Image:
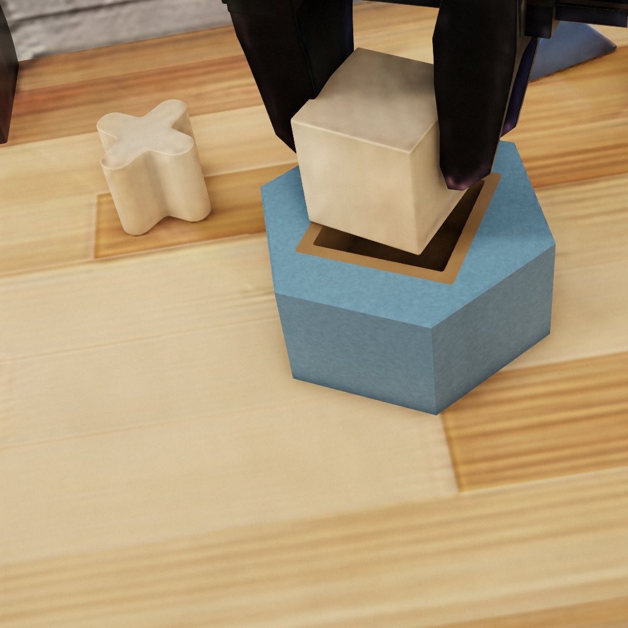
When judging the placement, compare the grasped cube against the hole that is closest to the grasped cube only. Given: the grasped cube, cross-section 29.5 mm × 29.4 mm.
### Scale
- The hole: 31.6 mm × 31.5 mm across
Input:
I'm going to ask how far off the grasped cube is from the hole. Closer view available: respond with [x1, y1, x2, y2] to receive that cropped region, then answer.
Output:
[250, 20, 580, 350]
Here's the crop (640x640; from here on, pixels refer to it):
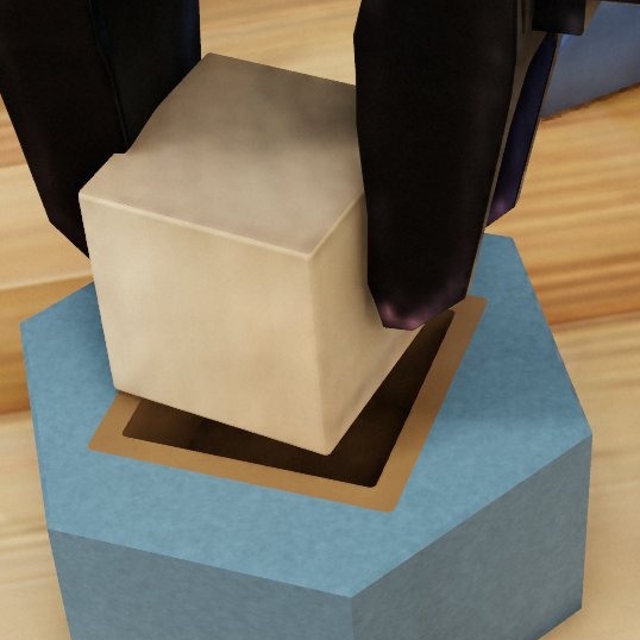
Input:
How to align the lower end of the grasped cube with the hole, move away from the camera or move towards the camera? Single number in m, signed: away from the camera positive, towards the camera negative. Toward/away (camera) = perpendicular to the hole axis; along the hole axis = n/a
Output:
-0.0042
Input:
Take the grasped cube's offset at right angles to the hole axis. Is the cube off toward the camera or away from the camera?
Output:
away from the camera
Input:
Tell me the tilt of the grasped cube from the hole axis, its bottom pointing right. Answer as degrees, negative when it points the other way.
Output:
0.9
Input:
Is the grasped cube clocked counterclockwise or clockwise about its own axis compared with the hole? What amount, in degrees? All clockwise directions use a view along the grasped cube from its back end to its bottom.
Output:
8.6° clockwise
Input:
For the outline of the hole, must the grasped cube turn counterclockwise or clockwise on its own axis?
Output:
counterclockwise
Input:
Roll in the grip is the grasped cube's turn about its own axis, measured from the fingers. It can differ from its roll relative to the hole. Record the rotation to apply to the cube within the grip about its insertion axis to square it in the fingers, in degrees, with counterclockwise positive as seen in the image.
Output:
+8.3°
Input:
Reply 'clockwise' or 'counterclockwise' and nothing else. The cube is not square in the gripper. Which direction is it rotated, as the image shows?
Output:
clockwise
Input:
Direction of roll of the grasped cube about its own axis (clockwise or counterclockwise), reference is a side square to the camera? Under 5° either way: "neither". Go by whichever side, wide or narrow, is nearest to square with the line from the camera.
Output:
clockwise
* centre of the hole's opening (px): (291, 372)
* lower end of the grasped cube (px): (277, 347)
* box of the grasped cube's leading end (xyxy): [112, 247, 441, 459]
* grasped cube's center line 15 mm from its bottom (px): (267, 250)
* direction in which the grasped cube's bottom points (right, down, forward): [0.14, 0.67, 0.73]
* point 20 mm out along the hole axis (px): (280, 241)
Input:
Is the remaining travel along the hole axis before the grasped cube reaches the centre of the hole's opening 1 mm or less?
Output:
yes
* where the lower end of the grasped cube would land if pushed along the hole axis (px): (278, 350)
